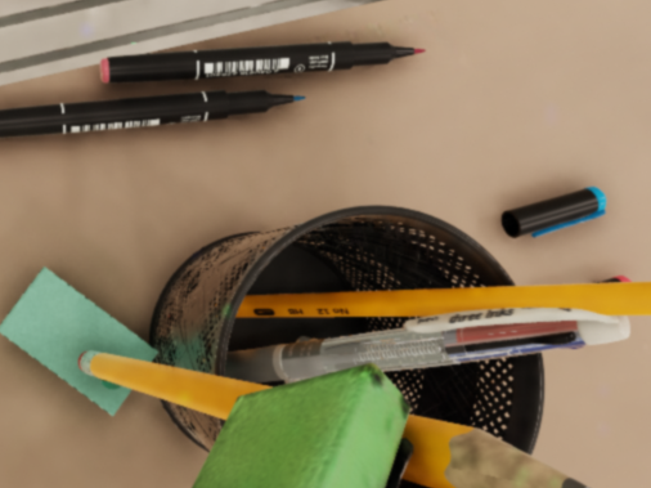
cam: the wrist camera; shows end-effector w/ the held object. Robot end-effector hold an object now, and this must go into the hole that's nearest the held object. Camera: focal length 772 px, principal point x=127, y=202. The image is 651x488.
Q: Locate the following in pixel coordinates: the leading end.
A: x=87, y=361
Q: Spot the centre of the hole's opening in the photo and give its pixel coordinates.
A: x=113, y=375
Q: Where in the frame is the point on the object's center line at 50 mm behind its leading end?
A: x=136, y=374
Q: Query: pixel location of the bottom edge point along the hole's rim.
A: x=113, y=389
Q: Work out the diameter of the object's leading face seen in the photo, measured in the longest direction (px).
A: 22 px
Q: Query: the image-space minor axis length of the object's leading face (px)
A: 20 px
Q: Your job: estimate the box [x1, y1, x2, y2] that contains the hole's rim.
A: [99, 362, 126, 389]
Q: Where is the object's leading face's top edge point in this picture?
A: x=87, y=350
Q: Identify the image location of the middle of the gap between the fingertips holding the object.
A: x=370, y=452
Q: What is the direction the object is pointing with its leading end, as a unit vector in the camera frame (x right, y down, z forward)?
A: [-0.29, 0.13, 0.95]
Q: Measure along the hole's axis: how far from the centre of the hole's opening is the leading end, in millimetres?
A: Unclear from nearly end-on: about 0 to 19 mm. A side view would help.
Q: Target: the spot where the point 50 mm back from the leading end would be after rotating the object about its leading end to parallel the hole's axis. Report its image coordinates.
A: x=104, y=381
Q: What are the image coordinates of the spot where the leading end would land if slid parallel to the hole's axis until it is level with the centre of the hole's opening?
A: x=87, y=361
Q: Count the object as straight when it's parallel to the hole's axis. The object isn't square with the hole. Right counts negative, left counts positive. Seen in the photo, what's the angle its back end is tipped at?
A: -9°
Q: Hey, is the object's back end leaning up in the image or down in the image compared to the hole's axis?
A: Up
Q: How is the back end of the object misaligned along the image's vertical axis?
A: Tilted up
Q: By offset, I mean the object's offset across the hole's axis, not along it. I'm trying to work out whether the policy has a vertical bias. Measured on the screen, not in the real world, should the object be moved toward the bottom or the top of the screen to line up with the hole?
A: Bottom
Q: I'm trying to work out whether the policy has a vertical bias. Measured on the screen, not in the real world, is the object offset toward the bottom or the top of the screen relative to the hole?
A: Top
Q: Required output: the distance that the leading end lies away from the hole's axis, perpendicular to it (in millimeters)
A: 9 mm
